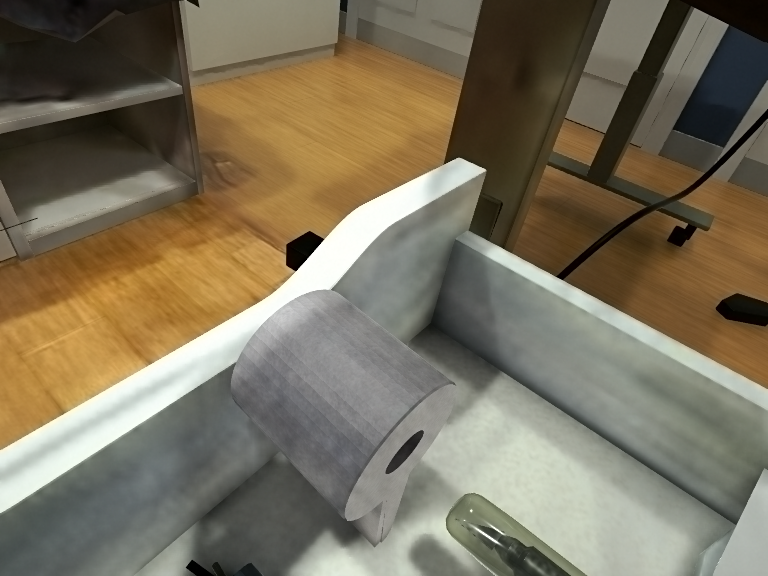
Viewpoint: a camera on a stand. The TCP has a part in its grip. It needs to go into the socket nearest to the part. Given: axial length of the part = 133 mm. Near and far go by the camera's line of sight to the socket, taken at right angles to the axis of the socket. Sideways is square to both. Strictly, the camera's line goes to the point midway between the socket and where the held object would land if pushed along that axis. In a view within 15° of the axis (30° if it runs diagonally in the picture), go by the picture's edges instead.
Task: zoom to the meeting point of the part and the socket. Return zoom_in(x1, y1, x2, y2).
zoom_in(290, 326, 540, 576)
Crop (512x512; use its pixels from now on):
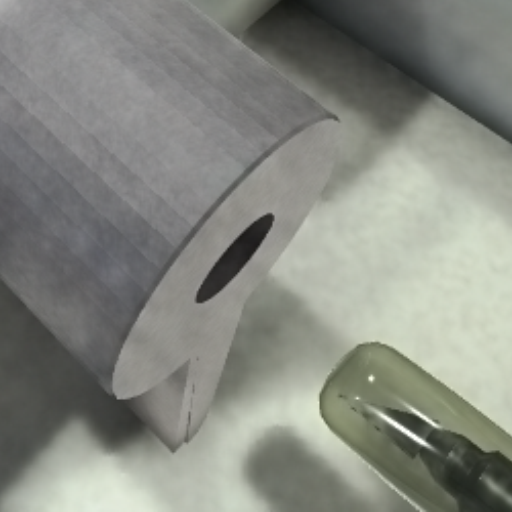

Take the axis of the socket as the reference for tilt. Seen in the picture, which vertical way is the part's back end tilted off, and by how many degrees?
Up, 3°

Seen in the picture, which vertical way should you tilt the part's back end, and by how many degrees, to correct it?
Down, 3°

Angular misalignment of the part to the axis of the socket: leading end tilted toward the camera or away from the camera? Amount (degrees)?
7 deg away

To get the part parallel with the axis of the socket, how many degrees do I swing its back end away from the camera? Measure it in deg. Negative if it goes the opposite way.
7

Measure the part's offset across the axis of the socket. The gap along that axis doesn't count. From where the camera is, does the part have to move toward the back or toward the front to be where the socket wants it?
back

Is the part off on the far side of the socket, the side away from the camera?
No

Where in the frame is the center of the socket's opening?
[235, 257]

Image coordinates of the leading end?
[337, 367]

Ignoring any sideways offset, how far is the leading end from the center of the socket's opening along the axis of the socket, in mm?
18.9 mm

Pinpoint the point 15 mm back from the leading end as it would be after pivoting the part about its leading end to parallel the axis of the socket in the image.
[440, 462]

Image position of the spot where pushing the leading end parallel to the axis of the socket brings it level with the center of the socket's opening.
[222, 261]

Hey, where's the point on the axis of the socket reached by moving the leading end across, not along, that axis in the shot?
[347, 359]
